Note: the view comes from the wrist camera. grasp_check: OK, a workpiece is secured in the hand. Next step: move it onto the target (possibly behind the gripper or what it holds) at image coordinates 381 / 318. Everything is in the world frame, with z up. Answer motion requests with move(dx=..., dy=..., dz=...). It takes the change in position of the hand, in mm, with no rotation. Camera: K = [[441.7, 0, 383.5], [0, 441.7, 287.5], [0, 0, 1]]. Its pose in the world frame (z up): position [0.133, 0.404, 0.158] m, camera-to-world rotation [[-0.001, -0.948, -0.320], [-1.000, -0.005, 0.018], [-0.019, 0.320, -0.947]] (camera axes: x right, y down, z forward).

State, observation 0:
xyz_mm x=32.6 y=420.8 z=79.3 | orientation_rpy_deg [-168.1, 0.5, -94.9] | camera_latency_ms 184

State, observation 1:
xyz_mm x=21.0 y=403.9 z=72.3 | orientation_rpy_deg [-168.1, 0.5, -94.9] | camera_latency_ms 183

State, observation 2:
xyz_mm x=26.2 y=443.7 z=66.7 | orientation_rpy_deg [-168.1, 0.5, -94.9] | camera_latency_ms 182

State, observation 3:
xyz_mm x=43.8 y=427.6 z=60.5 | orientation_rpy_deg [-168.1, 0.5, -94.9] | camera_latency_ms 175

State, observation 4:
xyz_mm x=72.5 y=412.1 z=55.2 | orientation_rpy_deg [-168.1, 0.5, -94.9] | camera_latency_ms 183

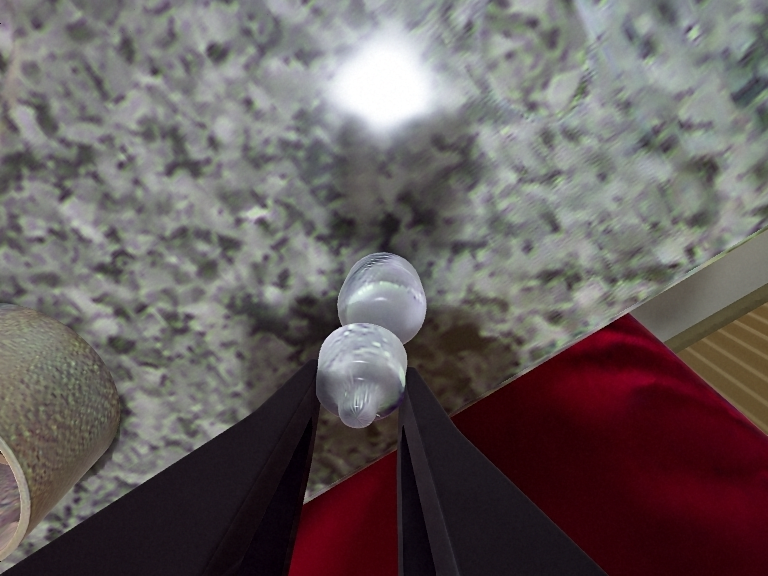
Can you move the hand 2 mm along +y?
move(dx=0.0, dy=2.0, dz=0.0)
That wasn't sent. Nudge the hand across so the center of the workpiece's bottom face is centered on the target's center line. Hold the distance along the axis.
move(dx=1.2, dy=-4.0, dz=0.0)
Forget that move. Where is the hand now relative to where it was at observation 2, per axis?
x=46.3 y=-31.6 z=-11.5
